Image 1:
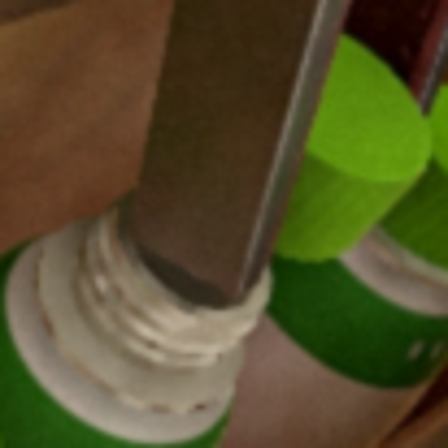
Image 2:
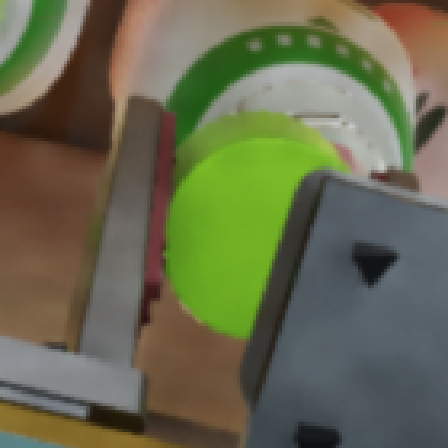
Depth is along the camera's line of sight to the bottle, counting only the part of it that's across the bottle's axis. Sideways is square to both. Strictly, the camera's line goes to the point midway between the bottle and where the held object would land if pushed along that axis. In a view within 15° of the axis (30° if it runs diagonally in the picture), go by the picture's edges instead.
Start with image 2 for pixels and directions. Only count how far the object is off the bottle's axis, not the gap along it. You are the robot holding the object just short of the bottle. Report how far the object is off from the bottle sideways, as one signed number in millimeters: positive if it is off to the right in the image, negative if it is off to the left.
-9.0 mm
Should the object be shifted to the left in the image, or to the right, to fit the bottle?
It should be shifted to the right.
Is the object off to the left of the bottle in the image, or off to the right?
It's off to the left.
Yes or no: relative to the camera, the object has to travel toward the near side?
No
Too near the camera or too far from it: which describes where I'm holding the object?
Too near the camera.
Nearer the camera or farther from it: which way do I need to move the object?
Farther from it.
